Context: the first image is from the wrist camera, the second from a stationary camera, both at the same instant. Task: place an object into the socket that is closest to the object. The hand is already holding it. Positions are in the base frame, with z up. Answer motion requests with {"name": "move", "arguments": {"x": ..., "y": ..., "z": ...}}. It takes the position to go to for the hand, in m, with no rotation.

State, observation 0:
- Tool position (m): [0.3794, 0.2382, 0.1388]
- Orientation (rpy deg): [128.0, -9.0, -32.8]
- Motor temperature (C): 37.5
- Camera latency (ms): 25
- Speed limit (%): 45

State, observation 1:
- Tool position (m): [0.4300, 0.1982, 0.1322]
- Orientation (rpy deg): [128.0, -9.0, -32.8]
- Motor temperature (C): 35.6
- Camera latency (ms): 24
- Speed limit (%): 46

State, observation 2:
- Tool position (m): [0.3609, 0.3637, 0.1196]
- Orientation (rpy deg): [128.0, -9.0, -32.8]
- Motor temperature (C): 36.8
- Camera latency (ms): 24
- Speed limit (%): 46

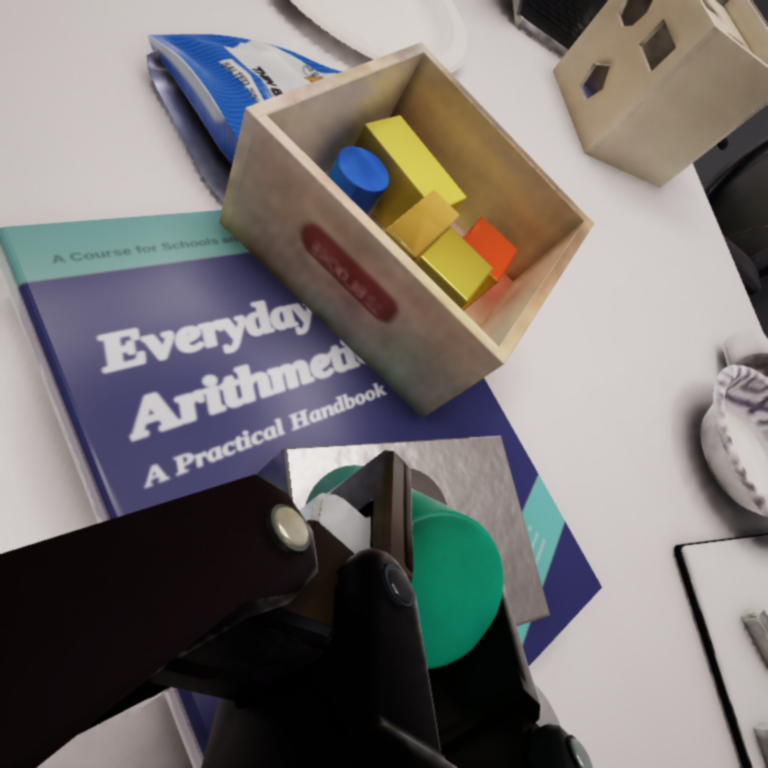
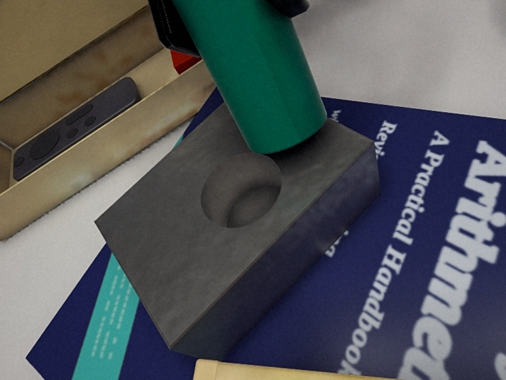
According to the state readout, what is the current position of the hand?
[0.3609, 0.3637, 0.1196]
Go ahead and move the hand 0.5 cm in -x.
{"name": "move", "arguments": {"x": 0.3559, "y": 0.3637, "z": 0.1196}}
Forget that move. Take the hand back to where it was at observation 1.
{"name": "move", "arguments": {"x": 0.4300, "y": 0.1982, "z": 0.1322}}
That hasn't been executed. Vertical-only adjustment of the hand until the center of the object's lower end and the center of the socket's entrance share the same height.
{"name": "move", "arguments": {"x": 0.3609, "y": 0.3637, "z": 0.1126}}
